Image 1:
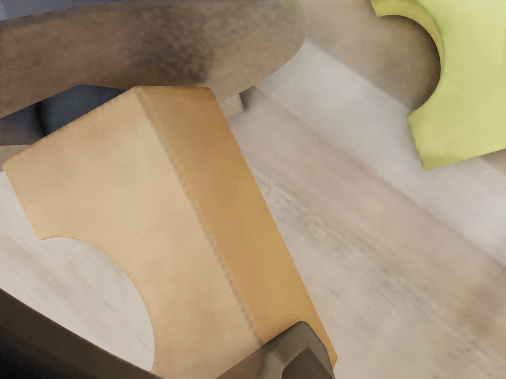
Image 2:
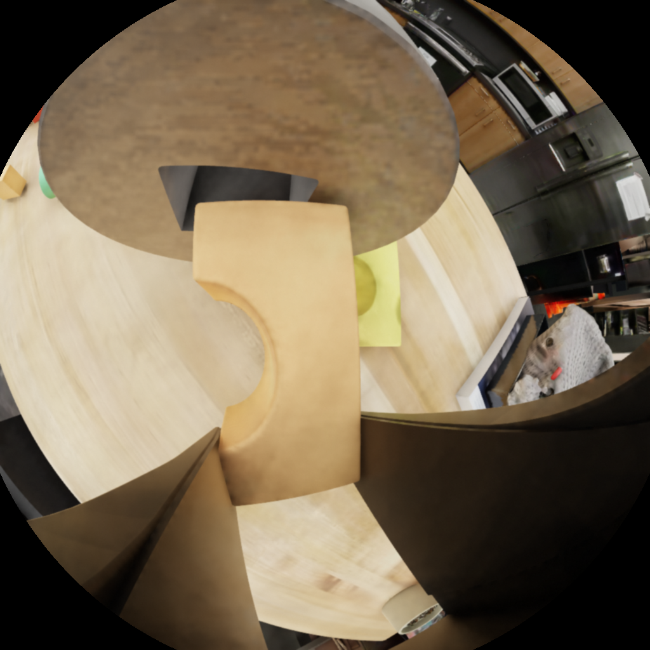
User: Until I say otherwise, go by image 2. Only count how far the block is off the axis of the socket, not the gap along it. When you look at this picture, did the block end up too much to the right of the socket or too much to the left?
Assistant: right
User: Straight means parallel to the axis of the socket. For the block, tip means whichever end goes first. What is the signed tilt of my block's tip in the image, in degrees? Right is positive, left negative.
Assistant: -6°
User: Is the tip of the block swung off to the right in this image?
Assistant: No.
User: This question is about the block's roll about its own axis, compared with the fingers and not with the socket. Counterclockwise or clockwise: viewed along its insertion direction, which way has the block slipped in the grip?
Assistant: It has slipped counterclockwise in the grip.
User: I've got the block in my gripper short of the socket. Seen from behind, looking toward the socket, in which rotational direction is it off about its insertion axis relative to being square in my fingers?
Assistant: Counter-clockwise
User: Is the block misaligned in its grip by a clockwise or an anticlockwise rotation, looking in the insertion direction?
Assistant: Anticlockwise
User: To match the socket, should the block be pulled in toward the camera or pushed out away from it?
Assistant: Pulled in
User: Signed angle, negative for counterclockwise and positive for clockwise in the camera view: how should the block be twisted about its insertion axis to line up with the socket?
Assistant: 2°
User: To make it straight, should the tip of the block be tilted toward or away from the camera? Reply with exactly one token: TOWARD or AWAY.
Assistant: AWAY
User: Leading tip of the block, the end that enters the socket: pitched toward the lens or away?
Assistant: Toward the lens
